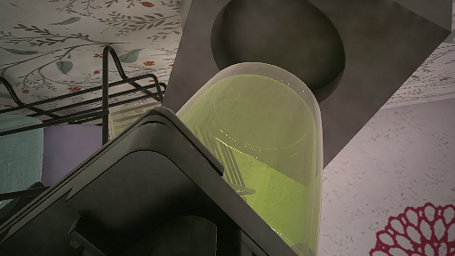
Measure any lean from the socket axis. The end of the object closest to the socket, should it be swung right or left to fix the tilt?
It should be swung right.

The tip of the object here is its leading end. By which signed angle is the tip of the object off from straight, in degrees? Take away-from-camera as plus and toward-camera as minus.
+3°

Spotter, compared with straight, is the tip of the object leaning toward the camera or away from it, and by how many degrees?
Away from the camera, 3°

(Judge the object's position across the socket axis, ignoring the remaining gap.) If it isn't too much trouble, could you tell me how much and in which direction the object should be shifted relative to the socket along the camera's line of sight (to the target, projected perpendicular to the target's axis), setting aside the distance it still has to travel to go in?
26 mm toward the camera

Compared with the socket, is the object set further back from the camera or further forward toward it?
Further back

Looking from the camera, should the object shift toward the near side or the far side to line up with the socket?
Near side
